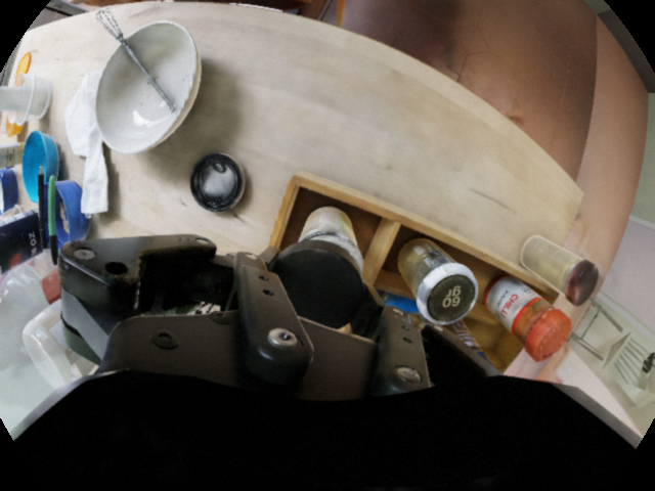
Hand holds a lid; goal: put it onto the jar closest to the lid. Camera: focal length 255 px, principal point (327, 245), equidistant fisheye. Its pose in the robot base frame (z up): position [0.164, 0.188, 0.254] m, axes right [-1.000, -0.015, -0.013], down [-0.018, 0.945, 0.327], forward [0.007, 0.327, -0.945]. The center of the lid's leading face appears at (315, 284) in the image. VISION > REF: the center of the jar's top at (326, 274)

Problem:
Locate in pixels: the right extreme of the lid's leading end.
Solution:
(362, 287)
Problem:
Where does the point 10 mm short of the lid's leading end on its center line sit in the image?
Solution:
(314, 293)
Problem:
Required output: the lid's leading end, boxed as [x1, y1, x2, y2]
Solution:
[269, 239, 362, 321]
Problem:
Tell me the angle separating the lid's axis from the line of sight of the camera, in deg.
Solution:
29
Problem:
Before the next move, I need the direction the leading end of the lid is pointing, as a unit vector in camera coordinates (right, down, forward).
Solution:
[0.02, -0.34, 0.94]
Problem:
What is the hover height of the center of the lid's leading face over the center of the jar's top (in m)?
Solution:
0.022
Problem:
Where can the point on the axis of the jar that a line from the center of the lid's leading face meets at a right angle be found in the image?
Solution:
(325, 291)
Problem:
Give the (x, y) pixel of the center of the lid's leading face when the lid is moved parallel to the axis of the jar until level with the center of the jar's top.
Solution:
(317, 267)
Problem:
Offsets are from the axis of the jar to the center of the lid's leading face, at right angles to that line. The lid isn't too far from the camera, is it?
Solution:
No, it isn't.
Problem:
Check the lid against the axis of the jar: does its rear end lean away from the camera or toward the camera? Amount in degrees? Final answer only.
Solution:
1° away
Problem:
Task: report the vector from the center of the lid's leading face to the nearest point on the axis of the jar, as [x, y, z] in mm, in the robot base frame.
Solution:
[-5.3, 4.7, 0.0]
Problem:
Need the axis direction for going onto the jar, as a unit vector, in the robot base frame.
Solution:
[0.00, 0.00, -1.00]
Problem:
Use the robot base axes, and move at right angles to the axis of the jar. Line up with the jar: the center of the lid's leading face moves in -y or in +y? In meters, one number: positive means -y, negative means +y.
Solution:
-0.005
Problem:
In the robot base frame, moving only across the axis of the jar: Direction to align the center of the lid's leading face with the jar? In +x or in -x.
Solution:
-x
